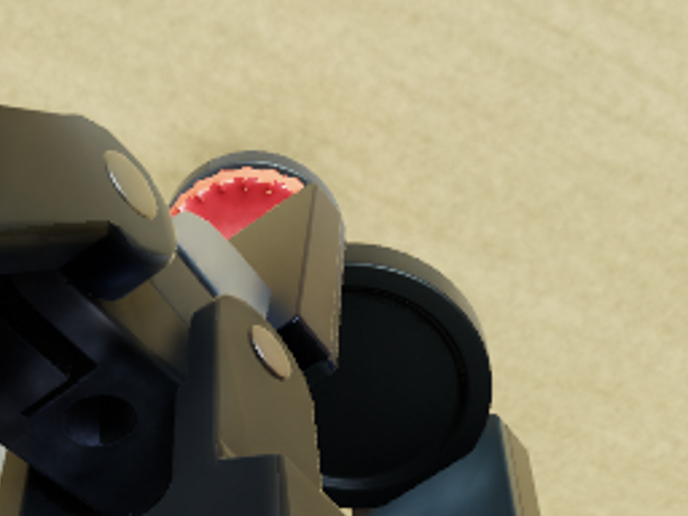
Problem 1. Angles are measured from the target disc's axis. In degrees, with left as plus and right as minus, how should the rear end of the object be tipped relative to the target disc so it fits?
-4°
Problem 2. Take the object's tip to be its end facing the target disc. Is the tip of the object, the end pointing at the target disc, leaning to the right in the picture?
Yes
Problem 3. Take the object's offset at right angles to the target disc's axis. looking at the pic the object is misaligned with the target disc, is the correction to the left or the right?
to the left
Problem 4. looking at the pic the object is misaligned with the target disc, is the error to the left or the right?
to the right
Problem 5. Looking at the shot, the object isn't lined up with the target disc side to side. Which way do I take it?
Left
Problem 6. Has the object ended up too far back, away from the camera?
No
